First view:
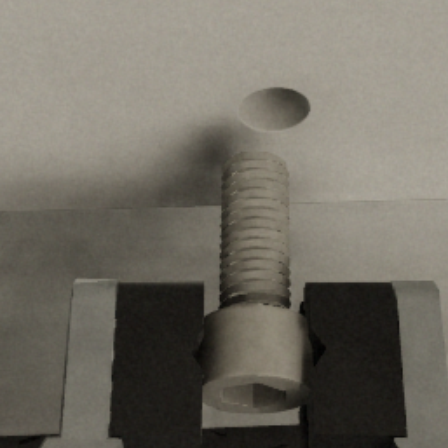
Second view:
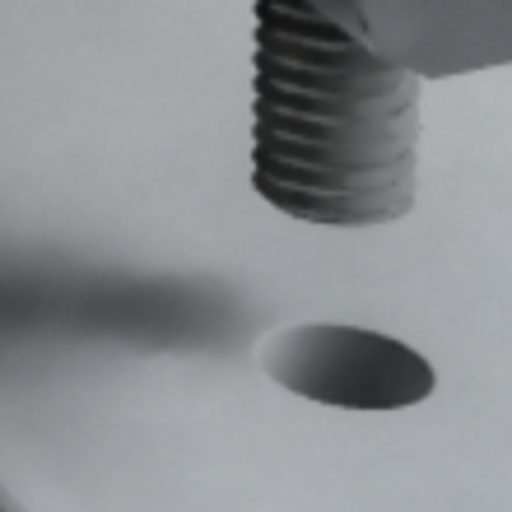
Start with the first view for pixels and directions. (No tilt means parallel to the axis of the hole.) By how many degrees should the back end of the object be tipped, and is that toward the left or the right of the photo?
4°, toward the right.
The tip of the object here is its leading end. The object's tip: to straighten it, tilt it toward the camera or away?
Away, by 5°.
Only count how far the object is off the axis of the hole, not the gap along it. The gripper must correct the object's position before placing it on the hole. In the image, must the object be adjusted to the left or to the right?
To the right
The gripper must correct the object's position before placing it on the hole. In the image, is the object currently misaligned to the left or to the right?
To the left
